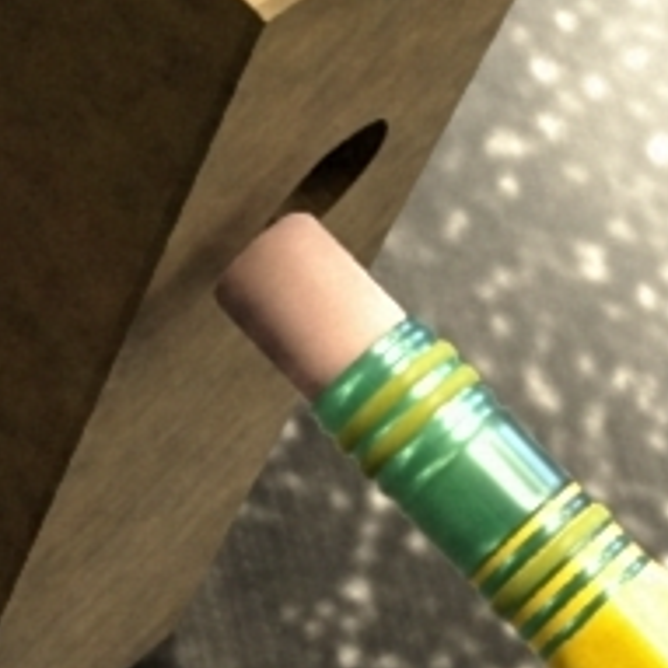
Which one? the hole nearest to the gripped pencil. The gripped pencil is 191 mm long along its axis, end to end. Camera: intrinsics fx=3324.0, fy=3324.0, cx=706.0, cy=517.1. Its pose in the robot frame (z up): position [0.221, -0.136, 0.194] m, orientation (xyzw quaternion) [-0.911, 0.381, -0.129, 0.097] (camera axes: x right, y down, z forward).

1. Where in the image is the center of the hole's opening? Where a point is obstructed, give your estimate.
(324, 186)

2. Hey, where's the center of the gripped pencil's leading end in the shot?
(254, 250)

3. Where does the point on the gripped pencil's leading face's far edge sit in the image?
(262, 256)

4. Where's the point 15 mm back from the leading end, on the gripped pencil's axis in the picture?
(471, 478)

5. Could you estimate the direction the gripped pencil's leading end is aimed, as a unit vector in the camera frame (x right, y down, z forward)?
[-0.69, -0.73, 0.01]

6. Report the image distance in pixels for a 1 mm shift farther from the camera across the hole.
4.6

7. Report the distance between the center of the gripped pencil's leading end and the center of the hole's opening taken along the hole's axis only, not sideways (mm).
2

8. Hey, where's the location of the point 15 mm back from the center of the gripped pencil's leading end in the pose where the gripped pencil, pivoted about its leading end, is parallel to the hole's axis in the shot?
(479, 467)

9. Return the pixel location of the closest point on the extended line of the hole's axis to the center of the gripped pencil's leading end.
(345, 207)

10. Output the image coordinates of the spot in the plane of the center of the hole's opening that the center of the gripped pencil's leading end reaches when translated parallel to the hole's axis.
(232, 228)

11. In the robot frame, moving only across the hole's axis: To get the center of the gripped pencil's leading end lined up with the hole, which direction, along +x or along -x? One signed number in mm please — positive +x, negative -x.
7

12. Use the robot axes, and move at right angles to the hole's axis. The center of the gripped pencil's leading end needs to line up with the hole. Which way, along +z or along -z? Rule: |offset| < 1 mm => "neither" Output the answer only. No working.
-z

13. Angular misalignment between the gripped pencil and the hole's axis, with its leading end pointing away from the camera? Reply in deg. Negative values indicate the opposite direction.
-4

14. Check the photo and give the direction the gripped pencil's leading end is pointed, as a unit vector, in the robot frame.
[0.02, 1.00, 0.08]

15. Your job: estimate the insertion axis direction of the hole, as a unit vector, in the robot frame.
[0.00, 1.00, 0.00]

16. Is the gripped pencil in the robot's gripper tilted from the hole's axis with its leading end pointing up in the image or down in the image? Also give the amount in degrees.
3° up

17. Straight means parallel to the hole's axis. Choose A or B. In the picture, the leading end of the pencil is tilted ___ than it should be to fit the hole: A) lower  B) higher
B

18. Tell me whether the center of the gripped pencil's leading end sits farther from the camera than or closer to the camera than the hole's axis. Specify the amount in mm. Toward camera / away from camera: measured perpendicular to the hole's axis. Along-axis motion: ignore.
8 mm closer

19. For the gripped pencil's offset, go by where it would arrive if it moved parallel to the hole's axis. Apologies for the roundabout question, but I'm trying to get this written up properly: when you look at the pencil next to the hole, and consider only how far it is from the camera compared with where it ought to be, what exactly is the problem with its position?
It's too close to the camera

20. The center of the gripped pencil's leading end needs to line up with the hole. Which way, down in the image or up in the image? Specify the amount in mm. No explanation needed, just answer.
5 mm up

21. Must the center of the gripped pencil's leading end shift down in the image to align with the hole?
no

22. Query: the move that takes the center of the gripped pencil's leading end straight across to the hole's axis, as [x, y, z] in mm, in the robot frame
[6.6, 0.0, -6.0]
